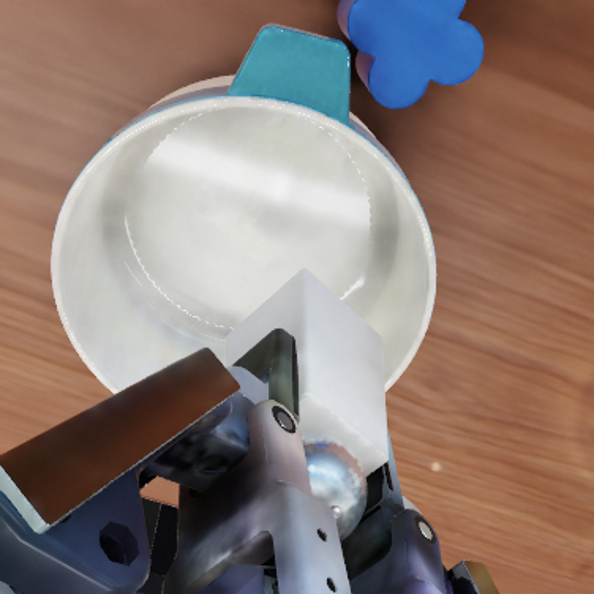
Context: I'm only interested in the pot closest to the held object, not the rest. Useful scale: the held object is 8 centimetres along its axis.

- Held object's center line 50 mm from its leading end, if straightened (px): [307, 441]
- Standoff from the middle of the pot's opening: 12.1 mm
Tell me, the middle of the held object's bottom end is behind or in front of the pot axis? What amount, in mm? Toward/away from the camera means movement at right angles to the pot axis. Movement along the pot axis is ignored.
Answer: Behind, 8.1 mm
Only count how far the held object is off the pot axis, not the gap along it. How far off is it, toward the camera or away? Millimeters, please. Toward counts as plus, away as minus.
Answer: -8.1 mm
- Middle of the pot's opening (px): [244, 293]
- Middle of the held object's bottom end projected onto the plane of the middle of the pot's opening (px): [302, 317]
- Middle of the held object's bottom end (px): [303, 336]
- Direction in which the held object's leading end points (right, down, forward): [0.01, -0.46, 0.89]
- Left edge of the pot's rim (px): [59, 287]
